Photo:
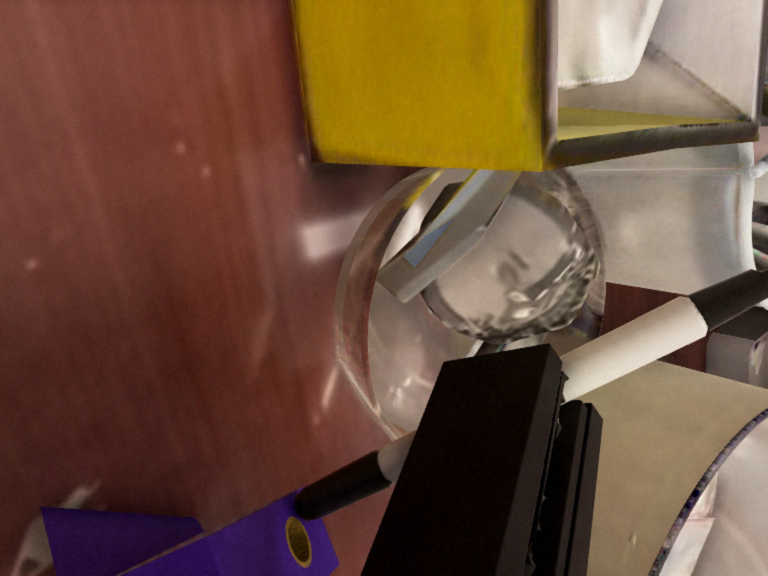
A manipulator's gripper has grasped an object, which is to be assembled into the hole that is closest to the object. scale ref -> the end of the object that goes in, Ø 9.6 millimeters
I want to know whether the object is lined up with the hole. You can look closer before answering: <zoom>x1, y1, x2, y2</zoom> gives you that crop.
<zoom>290, 406, 460, 576</zoom>
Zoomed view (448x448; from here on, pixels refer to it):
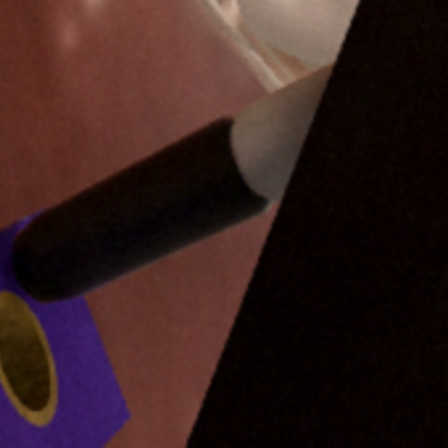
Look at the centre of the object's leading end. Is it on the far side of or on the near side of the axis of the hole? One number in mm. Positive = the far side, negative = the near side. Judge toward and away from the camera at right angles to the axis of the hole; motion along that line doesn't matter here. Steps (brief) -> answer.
Leading end at [29, 269], hole at [23, 357]
Gap along the axis ≈ 1.6 mm
Pushed straight in, it lands at [15, 275]
Its miss has a component of 19.7 px to the far side
Scale that way ≈ 4.3 px/mm
Offset = 19.7 / 4.3 = 4.6 mm
Answer: 4.6
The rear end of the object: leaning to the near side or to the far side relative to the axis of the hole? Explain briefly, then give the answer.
If it were straight, the object would be seen about 66° from end-on
It's seen about 56° from end-on
Its rear end leans 66 - 56 = 10° to the near side, so its leading end points to the far side
Answer: Near side
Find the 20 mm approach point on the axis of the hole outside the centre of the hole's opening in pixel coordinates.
[202, 278]
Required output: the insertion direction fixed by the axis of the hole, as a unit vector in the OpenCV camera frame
[-0.88, 0.44, 0.15]
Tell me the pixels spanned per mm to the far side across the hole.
4.5
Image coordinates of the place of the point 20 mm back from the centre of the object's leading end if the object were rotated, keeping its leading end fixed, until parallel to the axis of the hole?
[200, 192]
